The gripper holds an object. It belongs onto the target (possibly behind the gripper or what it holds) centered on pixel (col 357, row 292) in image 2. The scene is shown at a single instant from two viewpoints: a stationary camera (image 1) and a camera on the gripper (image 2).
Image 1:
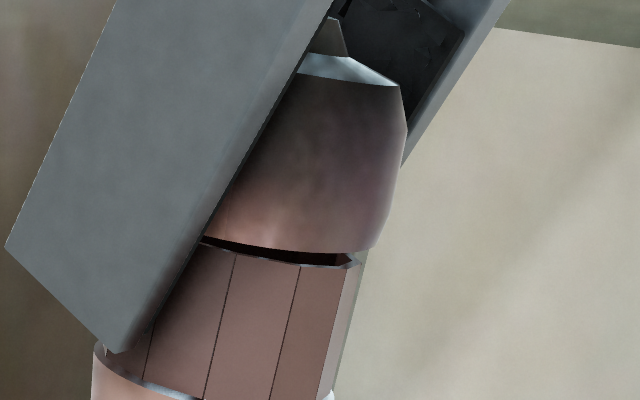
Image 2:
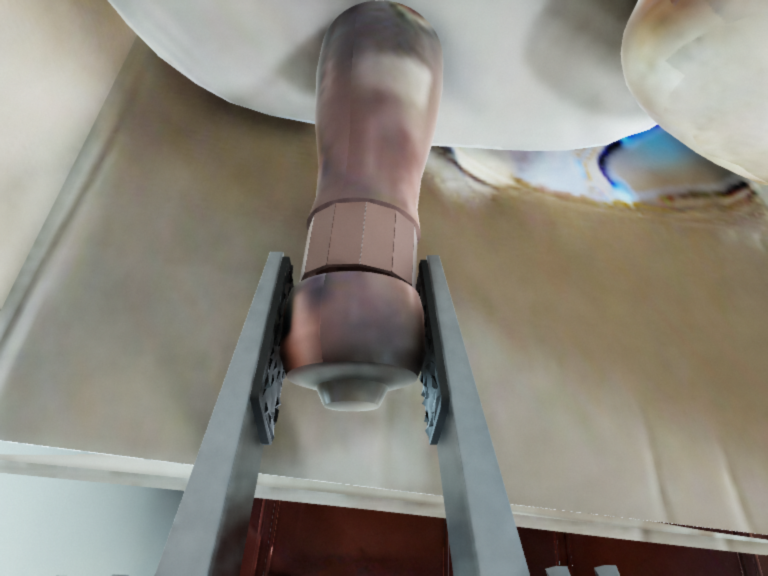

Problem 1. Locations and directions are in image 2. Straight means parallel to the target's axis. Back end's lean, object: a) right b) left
a
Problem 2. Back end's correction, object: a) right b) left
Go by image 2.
b
